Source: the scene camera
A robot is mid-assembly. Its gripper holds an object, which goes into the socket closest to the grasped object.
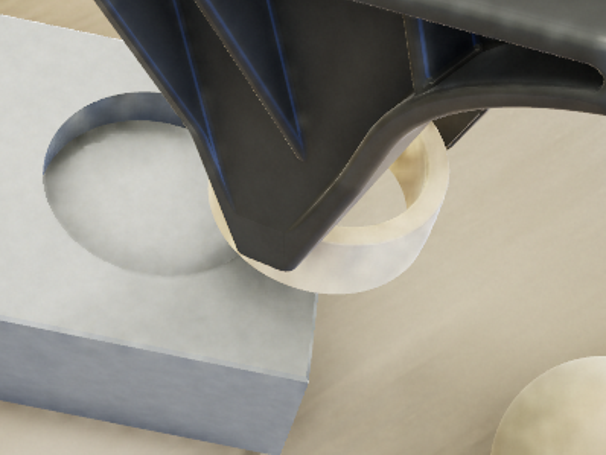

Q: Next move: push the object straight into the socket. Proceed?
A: No. Shift the object 29.2 mm left and 4.9 mm away from the camera. Then slide it straight in.

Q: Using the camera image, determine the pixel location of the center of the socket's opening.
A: [157, 180]

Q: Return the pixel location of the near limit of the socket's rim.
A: [127, 270]

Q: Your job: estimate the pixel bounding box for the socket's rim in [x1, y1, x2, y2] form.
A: [43, 91, 269, 276]

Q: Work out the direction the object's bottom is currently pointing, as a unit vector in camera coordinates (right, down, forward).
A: [-0.18, 0.65, 0.74]

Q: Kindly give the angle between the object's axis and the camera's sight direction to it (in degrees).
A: 40

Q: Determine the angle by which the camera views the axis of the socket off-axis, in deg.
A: 38

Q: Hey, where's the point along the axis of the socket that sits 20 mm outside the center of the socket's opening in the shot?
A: [174, 112]

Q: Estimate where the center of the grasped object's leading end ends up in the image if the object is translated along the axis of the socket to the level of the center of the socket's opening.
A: [302, 245]
